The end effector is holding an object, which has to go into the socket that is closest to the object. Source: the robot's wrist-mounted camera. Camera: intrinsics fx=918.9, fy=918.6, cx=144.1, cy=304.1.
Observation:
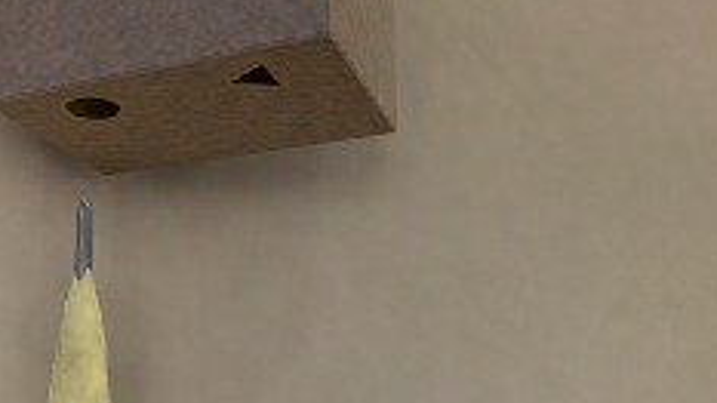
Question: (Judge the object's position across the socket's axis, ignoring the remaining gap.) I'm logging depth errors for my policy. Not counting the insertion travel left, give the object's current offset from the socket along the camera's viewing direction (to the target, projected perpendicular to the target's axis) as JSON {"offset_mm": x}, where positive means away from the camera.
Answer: {"offset_mm": -8}
